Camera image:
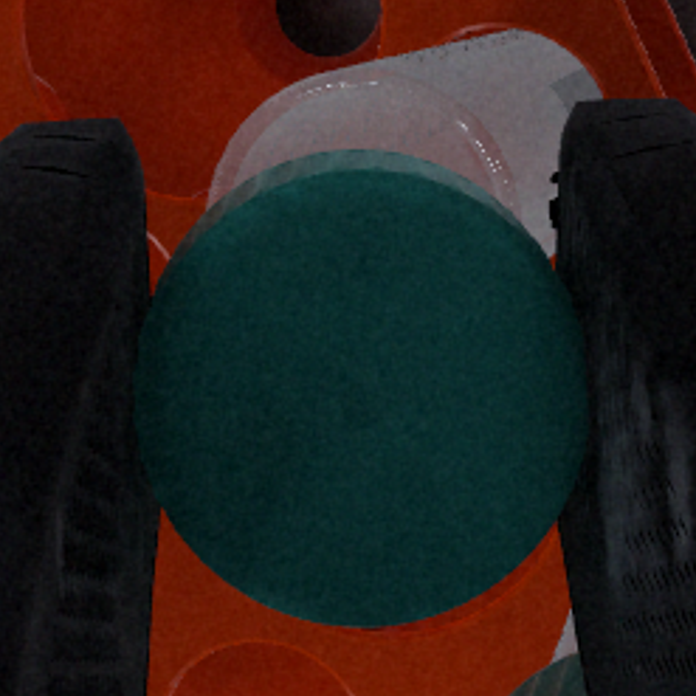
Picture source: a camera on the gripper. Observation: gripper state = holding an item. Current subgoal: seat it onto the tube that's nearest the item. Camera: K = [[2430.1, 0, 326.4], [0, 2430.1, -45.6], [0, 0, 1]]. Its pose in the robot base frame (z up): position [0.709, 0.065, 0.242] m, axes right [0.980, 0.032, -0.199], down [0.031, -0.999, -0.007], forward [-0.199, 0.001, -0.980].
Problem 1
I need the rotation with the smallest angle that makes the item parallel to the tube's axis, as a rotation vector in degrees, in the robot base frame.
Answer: [1, -12, 0]
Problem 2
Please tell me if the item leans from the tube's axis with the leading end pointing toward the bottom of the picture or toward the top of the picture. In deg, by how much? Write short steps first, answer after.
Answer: Leading end at (357, 364)
10 mm back along its center line: (363, 398)
If it were straight, that would be at (317, 399)
The difference has a component of 1.4 px toward the top of the picture
At about 22.0 px/mm, that's 1.4 / 22.0 = 0.1 mm
Its back end leans asin(0.1 / 10) = 1° that way, so its leading end points toward the bottom of the picture
Answer: 1 deg down
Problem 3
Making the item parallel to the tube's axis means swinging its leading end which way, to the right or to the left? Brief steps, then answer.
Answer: Leading end at (357, 364)
10 mm back along its center line: (363, 398)
If it were straight, that would be at (317, 399)
The difference has a component of 45.2 px to the right
At about 21.57 px/mm, that's 45.2 / 21.57 = 2.1 mm
Its back end leans asin(2.1 / 10) = 12° that way, so its leading end points to the left
Answer: Right
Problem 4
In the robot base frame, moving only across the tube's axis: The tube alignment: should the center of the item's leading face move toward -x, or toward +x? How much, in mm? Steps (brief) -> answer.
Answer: Move to the right ≈ -0.8 mm, along [1.00, 0.03, 0.00]
Move toward the bottom of the picture ≈ -6.2 mm, along [0.03, -1.00, 0.00]
x: -0.8 × 1.0 + -6.2 × 0.03 = -1.0 mm
Answer: 1.0 mm -x
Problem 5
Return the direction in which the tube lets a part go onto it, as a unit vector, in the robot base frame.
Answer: [0.00, 0.00, -1.00]
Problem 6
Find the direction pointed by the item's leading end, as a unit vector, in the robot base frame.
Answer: [-0.21, -0.01, -0.98]
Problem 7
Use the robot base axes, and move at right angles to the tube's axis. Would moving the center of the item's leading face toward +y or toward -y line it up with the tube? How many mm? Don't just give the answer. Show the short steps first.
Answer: Move to the right ≈ -0.8 mm, along [1.00, 0.03, 0.00]
Move toward the bottom of the picture ≈ -6.2 mm, along [0.03, -1.00, 0.00]
y: -0.8 × 0.03 + -6.2 × -1.0 = 6.2 mm
Answer: 6.2 mm +y
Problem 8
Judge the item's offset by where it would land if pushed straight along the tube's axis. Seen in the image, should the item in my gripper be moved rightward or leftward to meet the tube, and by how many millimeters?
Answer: Leftward, 0.8 mm
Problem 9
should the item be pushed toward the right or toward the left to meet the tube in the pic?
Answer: toward the left
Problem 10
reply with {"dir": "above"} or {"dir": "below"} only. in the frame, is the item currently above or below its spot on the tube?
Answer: {"dir": "below"}
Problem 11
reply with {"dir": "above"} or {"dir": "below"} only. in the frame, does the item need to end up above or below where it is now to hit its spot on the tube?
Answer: {"dir": "above"}
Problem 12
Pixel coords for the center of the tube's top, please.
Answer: (361, 228)
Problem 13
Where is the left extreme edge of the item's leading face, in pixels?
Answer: (140, 364)
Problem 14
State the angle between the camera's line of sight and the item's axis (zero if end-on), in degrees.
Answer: 9
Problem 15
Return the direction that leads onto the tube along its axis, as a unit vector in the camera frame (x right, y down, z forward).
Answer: [0.20, 0.01, 0.98]
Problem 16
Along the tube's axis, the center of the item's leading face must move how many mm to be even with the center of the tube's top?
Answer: Can't tell exactly when looking along the axis: roughly 0 to 11 mm. A side view would help.
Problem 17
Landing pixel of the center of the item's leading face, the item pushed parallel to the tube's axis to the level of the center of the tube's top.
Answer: (376, 348)
